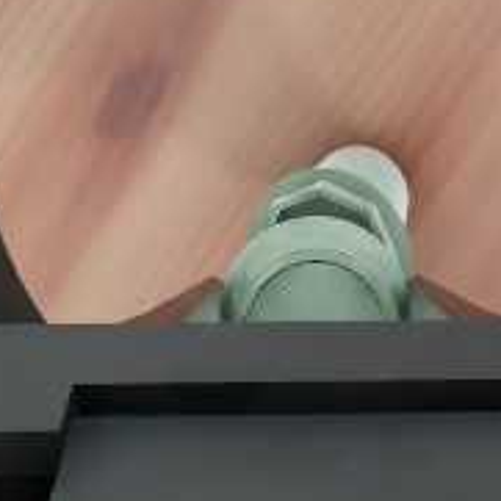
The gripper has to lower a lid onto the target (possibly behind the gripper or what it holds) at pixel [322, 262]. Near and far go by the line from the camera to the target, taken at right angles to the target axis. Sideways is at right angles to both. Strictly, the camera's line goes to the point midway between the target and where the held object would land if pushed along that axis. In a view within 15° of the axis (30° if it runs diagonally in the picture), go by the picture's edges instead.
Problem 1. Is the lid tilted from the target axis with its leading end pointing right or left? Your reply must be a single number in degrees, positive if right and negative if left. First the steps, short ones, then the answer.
Leading end at [315, 314]
10 mm back along its center line: [315, 344]
If it were straight, that would be at [300, 344]
The difference has a component of 13.9 px right
At about 5.98 px/mm, that's 13.9 / 5.98 = 2.3 mm
Its back end leans asin(2.3 / 10) = 13° that way, so its leading end points left
Answer: -13

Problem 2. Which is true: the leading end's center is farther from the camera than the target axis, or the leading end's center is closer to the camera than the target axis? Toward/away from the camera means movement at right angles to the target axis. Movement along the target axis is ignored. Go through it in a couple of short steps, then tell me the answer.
Leading end at [315, 314], target at [322, 262]
Gap along the axis ≈ 14.0 mm
Pushed straight on, it lands at [333, 278]
Its miss has a component of 7.0 px farther from the camera
Scale that way ≈ 4.69 px/mm
Offset = 7.0 / 4.69 = 1.5 mm
Answer: Farther

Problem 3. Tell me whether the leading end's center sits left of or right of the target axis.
Right

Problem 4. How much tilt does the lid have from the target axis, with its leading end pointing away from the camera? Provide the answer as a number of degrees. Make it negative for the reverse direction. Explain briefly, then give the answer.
Leading end at [315, 314]
10 mm back along its center line: [315, 344]
If it were straight, that would be at [300, 344]
The difference has a component of 7.1 px closer to the camera
At about 5.49 px/mm, that's 7.1 / 5.49 = 1.3 mm
Its back end leans asin(1.3 / 10) = 7° that way, so its leading end points farther from the camera
Answer: 7
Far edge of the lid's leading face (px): [271, 404]
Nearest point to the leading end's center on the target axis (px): [303, 297]
